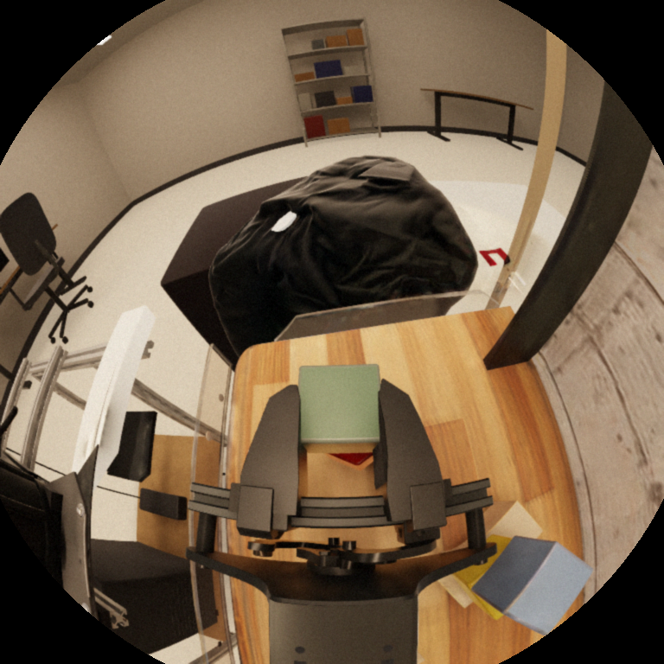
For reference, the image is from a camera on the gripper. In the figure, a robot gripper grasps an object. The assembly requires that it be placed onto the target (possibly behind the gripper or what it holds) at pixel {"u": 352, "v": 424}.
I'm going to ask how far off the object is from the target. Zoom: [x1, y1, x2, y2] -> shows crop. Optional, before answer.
[270, 340, 440, 510]
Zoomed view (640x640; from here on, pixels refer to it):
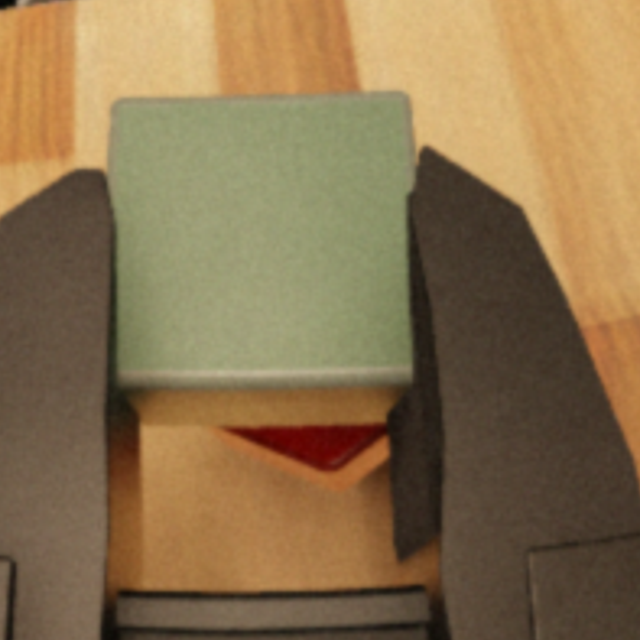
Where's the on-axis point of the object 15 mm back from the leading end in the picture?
(261, 271)
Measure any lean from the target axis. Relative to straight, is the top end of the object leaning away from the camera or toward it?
It leans 4 degrees toward the camera.
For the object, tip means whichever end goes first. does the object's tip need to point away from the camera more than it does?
no
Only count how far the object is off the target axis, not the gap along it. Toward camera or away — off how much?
2 mm toward the camera.
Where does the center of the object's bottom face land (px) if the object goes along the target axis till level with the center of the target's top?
(282, 347)
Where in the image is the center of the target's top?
(311, 319)
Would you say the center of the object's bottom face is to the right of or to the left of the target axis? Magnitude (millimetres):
5 mm left
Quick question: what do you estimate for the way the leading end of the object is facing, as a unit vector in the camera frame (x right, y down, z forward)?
[0.06, 0.56, 0.82]
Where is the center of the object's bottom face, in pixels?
(265, 307)
